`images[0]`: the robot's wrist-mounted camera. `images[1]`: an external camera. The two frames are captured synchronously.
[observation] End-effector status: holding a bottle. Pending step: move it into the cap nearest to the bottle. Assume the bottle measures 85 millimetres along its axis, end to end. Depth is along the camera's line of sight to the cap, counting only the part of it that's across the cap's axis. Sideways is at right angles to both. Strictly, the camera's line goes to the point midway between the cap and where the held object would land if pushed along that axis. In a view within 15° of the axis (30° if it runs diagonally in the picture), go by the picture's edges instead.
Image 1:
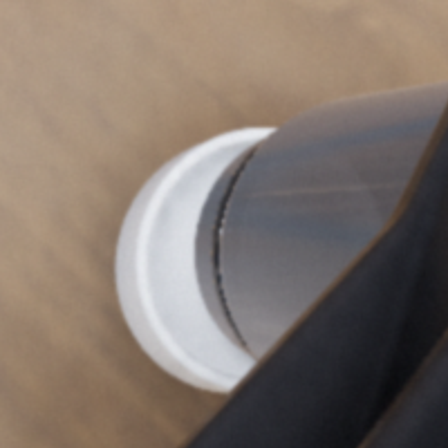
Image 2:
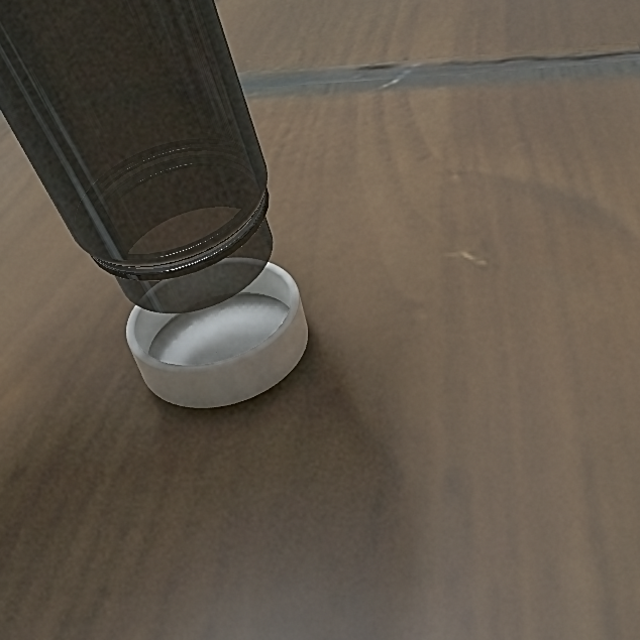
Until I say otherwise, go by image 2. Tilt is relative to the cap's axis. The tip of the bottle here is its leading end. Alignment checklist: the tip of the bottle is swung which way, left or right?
right

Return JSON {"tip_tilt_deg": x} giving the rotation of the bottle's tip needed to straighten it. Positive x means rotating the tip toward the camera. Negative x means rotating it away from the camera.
{"tip_tilt_deg": 5}
